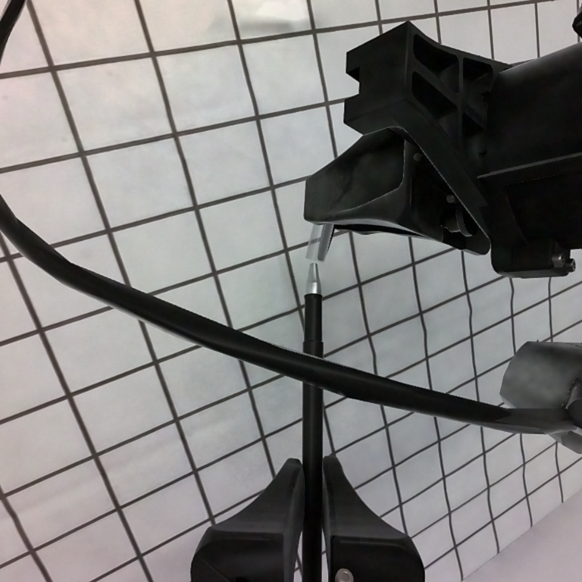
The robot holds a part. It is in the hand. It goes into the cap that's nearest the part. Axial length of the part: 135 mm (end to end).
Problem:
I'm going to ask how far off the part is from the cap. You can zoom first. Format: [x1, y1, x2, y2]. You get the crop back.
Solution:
[260, 250, 360, 350]
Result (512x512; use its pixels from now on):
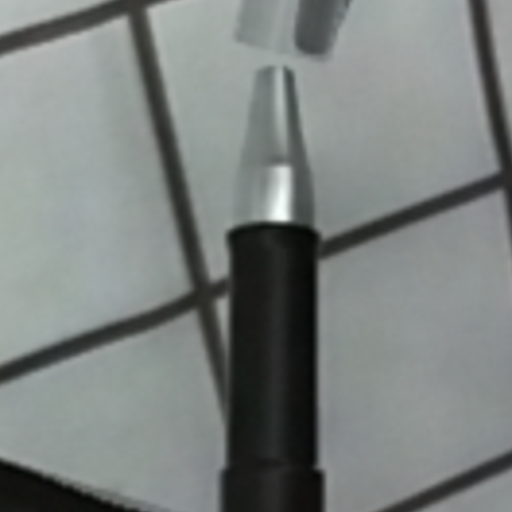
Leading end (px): (274, 70)
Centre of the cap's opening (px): (280, 52)

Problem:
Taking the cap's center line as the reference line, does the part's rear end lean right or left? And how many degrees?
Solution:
Right, 13°

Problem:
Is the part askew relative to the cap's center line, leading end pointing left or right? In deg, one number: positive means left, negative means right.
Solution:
13
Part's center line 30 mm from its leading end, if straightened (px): (198, 386)
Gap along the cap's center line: 1.6 mm
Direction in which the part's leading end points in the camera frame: [0.02, -0.97, 0.25]
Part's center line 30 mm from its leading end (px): (272, 395)
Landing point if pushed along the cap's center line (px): (278, 53)

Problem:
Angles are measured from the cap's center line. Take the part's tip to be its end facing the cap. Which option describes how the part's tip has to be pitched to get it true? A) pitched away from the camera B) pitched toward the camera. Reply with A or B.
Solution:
B

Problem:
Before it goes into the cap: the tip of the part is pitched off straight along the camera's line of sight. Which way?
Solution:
Away from the lens
